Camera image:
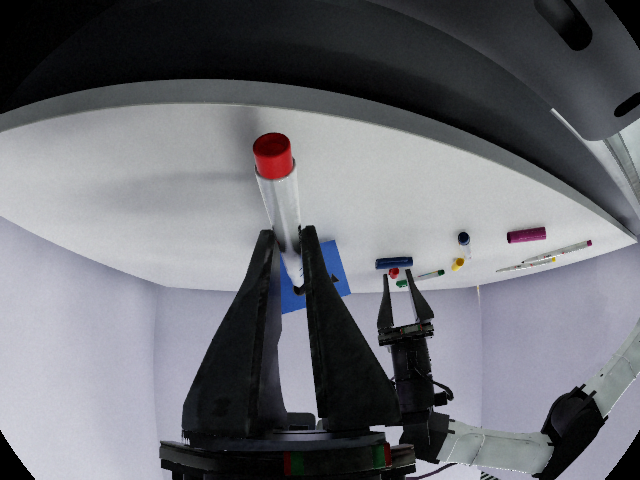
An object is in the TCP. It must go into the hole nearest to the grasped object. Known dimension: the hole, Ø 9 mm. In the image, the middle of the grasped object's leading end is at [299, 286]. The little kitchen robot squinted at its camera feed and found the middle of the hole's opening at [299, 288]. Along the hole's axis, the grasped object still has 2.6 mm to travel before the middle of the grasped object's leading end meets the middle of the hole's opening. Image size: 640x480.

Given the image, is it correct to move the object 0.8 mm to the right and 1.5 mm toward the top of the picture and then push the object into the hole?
No. That move goes the wrong way. Swing the object's rear end 13° to the right and 8° toward the bottom of the picture, pivoting on its leading end. Shift the object 0.8 mm to the right and 1.5 mm toward the bottom of the picture. Then guide it straight in.
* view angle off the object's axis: 14°
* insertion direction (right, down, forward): [-0.26, 0.27, 0.93]
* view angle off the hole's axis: 12°
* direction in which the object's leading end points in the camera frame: [-0.02, 0.41, 0.91]
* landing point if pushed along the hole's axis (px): [298, 286]
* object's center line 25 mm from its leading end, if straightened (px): [306, 282]
